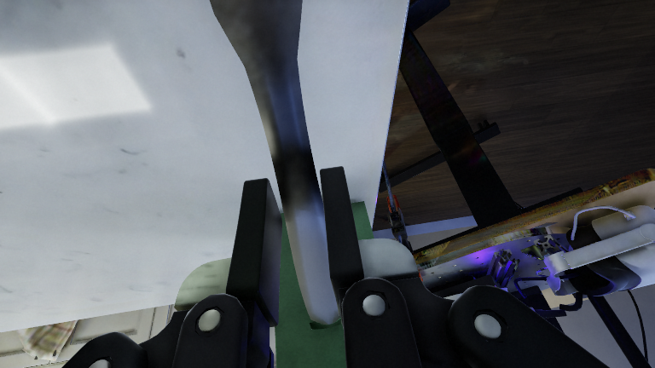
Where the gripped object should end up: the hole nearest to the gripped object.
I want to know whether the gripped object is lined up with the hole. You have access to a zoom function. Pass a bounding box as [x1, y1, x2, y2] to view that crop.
[240, 208, 400, 368]
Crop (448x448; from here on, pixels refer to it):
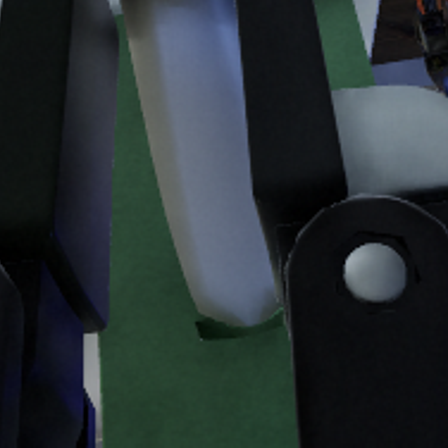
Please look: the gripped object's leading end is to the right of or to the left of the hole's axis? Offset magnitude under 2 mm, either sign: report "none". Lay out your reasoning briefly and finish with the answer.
Leading end at (249, 318), hole at (240, 325)
Gap along the axis ≈ 26.1 mm
Pushed straight in, it lands at (253, 348)
Its miss has a component of 12.6 px right
Scale that way ≈ 5.05 px/mm
Offset = 12.6 / 5.05 = 2.5 mm
Final answer: right
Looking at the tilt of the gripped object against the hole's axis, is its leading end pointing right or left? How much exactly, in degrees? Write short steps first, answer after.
Leading end at (249, 318)
50 mm back along its center line: (206, 127)
If it were straight, that would be at (236, 228)
The difference has a component of 33.2 px left
At about 7.73 px/mm, that's 33.2 / 7.73 = 4.3 mm
Its rear end leans asin(4.3 / 50) = 5° that way, so its leading end points right
Final answer: right, 5°
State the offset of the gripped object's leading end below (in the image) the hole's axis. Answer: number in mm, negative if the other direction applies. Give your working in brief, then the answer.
Leading end at (249, 318), hole at (240, 325)
Gap along the axis ≈ 26.1 mm
Pushed straight in, it lands at (253, 348)
Its miss has a component of 23.2 px toward the bottom of the picture
Scale that way ≈ 5.52 px/mm
Offset = 23.2 / 5.52 = 4.2 mm
Final answer: 4.2
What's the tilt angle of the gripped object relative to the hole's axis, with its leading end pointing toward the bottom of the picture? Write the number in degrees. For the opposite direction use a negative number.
16
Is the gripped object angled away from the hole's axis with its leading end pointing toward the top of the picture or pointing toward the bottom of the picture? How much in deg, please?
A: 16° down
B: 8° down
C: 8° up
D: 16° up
A
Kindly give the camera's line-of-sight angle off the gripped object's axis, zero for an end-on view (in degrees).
29°
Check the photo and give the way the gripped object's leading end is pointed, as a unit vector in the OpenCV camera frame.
[0.12, 0.79, 0.60]
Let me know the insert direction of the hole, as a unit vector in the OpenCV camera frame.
[0.03, 0.59, 0.80]
